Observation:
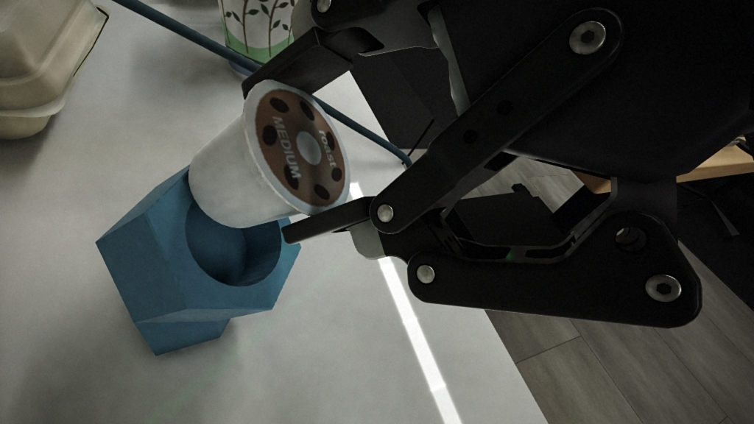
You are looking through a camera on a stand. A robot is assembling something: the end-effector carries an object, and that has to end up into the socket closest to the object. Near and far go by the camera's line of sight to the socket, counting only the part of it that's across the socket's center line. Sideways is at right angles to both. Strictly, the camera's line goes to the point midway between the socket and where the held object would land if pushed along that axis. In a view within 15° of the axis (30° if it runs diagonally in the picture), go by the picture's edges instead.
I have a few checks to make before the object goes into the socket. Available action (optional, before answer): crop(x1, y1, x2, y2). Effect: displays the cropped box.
crop(30, 80, 330, 380)
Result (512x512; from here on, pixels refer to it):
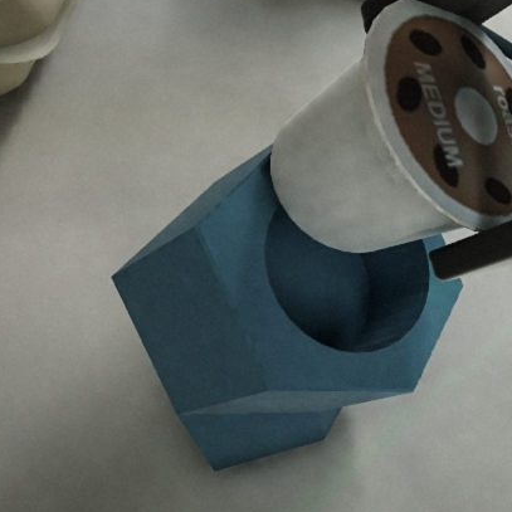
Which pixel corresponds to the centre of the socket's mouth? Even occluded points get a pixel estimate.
(358, 261)
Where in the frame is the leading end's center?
(343, 182)
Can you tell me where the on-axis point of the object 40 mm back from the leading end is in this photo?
(459, 123)
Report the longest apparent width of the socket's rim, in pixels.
183 px
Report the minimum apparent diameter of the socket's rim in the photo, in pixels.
156 px
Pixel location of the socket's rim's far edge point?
(417, 228)
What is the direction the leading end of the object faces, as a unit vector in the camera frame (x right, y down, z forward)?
[-0.83, 0.28, 0.47]
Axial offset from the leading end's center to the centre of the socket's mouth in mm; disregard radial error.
2.6 mm
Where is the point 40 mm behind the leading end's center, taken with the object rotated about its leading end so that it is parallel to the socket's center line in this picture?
(456, 121)
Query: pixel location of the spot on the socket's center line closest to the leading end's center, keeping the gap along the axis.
(364, 259)
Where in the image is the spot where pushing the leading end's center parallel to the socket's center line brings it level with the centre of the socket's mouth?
(336, 185)
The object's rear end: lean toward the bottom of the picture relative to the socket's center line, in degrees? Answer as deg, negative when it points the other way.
1
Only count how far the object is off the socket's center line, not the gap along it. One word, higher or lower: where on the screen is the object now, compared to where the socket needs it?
higher
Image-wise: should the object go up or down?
Down
